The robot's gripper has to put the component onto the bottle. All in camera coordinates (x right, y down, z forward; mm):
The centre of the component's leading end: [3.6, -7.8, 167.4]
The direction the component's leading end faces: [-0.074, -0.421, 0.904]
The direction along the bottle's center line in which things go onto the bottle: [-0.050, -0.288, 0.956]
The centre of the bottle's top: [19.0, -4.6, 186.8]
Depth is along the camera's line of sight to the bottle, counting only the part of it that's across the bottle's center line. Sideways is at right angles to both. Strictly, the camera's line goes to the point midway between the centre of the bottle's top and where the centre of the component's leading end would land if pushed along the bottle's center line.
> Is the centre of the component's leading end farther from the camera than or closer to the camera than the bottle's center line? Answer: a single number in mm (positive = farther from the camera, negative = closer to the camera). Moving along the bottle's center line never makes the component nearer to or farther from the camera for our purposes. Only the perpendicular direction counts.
-14
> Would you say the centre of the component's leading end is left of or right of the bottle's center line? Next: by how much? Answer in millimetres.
left, 11 mm
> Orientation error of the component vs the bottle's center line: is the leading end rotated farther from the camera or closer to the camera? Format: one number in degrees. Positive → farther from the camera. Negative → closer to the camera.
-8
